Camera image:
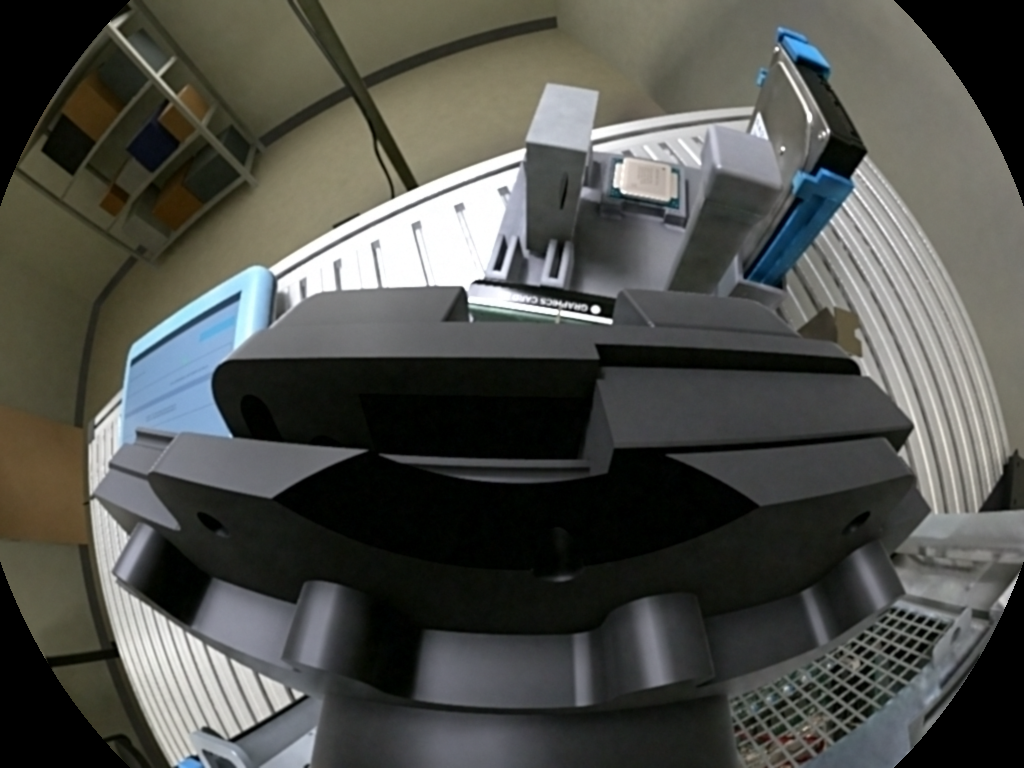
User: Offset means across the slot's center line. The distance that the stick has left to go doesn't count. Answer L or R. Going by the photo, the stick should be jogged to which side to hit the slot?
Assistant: L

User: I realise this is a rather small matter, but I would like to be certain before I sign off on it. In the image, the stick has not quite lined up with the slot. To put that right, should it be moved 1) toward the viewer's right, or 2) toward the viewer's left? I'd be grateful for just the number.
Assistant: 2

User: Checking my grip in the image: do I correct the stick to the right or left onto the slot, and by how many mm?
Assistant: Left, 11.1 mm

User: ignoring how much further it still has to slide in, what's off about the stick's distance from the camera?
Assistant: it's too close

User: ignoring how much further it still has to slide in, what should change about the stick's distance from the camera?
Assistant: make it farther

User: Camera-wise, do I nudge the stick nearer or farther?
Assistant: farther
